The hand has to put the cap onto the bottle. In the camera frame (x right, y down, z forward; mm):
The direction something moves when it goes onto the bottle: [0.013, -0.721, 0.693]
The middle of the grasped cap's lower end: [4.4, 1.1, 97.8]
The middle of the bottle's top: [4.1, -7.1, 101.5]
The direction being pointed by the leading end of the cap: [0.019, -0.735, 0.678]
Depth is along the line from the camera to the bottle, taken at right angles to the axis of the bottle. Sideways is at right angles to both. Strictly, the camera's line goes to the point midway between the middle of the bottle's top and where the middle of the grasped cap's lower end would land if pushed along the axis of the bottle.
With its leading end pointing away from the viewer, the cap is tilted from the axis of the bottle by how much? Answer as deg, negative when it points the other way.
-1

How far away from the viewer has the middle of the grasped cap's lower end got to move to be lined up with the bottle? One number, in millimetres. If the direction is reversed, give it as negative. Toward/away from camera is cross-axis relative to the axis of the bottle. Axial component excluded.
-3.1

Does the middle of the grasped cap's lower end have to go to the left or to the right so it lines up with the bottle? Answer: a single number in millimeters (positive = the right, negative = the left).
-0.3
